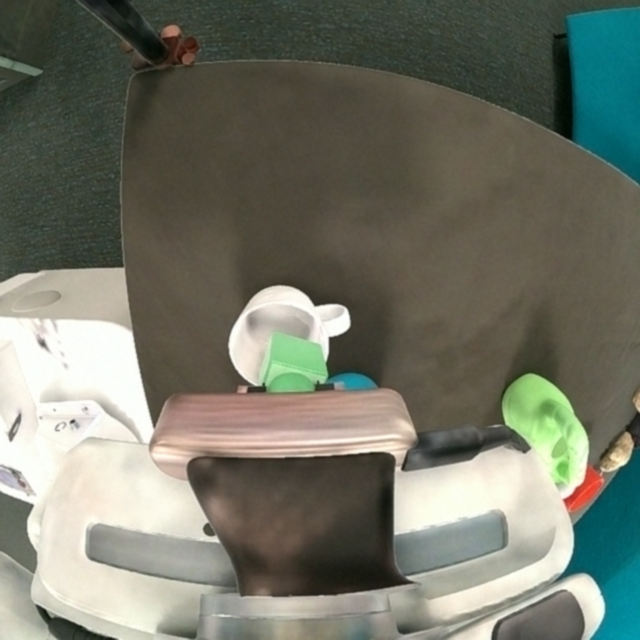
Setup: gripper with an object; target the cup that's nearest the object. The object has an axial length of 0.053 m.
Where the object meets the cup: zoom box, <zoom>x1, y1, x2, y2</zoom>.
<zoom>190, 250, 410, 470</zoom>
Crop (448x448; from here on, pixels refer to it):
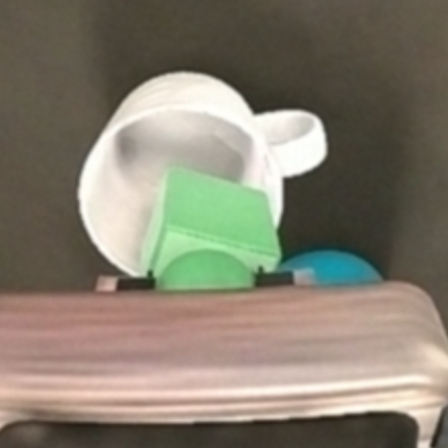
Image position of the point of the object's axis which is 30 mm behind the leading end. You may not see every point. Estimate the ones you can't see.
(205, 278)
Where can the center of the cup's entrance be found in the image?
(182, 202)
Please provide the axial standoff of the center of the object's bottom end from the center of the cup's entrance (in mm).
0.8 mm
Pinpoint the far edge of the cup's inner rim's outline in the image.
(182, 283)
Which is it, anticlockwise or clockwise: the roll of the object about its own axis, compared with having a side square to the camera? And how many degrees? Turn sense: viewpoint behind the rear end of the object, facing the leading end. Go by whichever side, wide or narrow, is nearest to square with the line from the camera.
clockwise, 19 deg
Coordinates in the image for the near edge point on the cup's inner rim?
(182, 109)
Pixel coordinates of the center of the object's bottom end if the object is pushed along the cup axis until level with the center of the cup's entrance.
(203, 220)
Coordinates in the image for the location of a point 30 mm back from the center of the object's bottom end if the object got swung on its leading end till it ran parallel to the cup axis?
(205, 277)
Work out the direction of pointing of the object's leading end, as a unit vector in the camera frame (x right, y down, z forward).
[-0.10, -0.40, 0.91]
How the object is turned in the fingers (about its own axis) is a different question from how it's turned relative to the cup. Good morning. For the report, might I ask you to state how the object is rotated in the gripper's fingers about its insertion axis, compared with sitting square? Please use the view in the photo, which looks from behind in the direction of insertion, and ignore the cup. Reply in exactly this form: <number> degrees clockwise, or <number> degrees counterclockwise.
20 degrees clockwise
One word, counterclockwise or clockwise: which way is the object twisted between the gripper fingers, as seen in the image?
clockwise
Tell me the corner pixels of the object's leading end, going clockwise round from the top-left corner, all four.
(168, 162), (269, 191), (236, 273), (140, 249)
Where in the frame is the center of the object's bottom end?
(203, 221)
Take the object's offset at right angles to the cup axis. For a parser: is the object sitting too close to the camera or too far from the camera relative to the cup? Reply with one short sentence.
It is too far from the camera.
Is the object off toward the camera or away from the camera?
away from the camera
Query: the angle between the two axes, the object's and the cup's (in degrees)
0 deg
